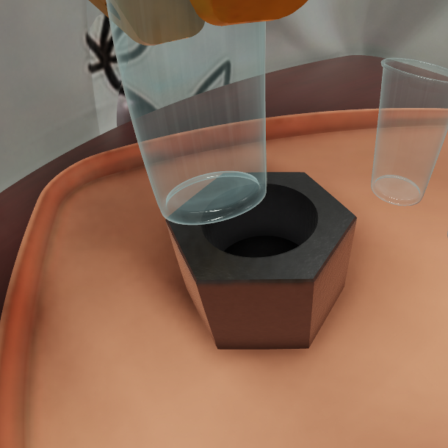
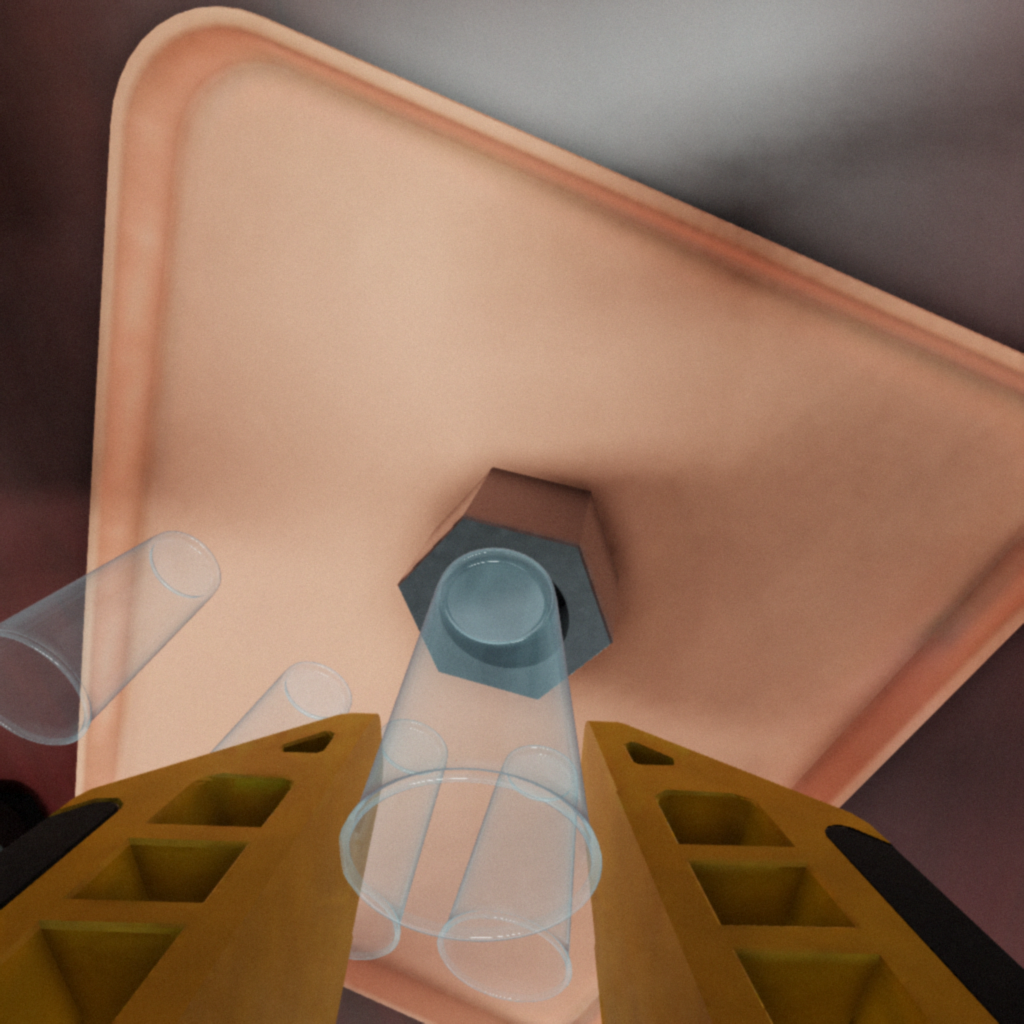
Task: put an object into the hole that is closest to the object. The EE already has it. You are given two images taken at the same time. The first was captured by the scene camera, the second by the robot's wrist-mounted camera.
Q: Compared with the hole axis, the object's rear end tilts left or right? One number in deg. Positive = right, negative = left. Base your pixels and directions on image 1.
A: -3
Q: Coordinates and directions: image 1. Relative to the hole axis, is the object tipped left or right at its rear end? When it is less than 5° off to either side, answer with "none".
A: none
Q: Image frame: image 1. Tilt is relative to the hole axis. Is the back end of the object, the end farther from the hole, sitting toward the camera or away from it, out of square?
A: Away from it
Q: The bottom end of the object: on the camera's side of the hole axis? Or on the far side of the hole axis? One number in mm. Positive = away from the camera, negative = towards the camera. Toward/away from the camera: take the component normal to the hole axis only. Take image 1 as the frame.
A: -5
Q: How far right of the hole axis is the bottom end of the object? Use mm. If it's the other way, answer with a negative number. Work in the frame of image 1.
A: -10
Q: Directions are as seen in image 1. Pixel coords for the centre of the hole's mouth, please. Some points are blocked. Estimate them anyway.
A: (259,215)
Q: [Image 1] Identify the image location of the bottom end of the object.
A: (212,196)
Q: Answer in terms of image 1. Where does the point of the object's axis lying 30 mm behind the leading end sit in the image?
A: (192,54)
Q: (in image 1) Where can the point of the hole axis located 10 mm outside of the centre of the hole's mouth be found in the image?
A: (257,181)
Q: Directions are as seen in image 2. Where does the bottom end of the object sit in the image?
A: (496,598)
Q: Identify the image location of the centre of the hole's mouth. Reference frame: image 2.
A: (502,614)
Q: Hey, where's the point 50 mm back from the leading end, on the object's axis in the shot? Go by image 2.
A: (472,831)
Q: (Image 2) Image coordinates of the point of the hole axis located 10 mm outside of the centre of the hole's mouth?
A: (492,642)
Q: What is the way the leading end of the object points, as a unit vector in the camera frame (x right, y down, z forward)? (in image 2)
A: [0.04, -0.47, 0.88]
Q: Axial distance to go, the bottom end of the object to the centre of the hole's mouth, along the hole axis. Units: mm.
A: 10 mm
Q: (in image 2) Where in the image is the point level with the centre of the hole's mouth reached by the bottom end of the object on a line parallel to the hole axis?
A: (507,571)
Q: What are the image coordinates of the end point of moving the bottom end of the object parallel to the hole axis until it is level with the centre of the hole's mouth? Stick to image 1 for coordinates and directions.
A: (218,233)
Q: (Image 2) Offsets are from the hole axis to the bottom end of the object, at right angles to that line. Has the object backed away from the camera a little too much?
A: No
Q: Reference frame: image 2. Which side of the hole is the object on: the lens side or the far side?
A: the lens side
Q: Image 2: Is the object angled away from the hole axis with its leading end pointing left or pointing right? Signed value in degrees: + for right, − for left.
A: -9
